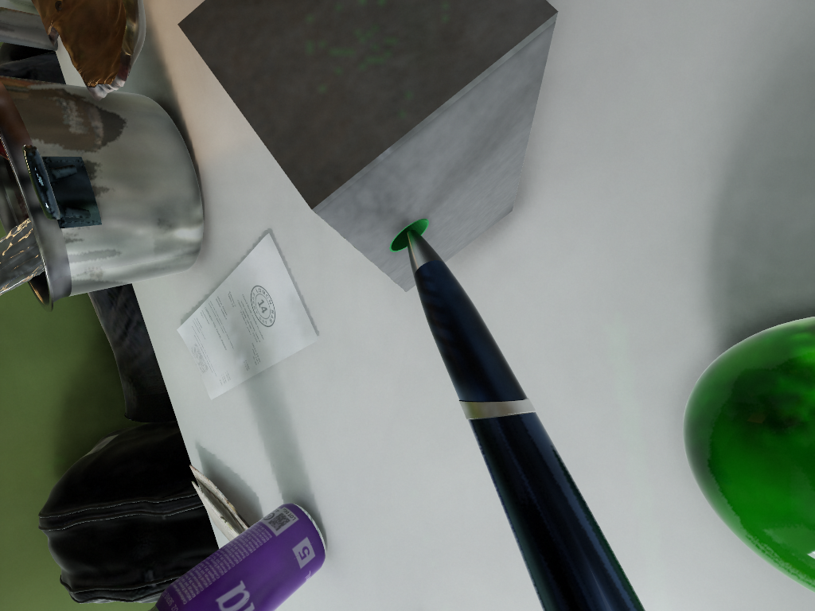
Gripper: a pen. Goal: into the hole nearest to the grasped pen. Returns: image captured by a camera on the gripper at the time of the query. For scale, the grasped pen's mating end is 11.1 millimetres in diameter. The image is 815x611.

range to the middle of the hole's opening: 10.4 cm
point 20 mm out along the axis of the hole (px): [454, 293]
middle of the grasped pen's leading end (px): [411, 234]
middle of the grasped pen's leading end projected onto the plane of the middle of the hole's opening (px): [409, 231]
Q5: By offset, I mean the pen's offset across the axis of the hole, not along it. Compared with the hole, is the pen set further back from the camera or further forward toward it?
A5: Further forward
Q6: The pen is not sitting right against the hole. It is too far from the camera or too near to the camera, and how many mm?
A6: Too near to the camera, by 2.2 mm.
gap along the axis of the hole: 0.9 mm
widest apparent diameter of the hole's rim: 45 px
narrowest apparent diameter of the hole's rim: 16 px
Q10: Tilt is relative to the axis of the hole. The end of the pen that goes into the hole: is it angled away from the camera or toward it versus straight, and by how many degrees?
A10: Away from the camera, 25°
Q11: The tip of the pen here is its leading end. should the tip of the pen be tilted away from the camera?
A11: no
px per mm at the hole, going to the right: 3.7
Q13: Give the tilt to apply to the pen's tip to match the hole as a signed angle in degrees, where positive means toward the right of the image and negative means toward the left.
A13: -9°
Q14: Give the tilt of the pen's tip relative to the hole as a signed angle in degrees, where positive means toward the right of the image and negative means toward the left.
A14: +9°
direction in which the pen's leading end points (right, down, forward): [-0.31, -0.76, 0.58]
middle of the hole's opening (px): [409, 235]
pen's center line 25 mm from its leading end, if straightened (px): [470, 309]
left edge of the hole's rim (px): [392, 249]
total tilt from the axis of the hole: 26°
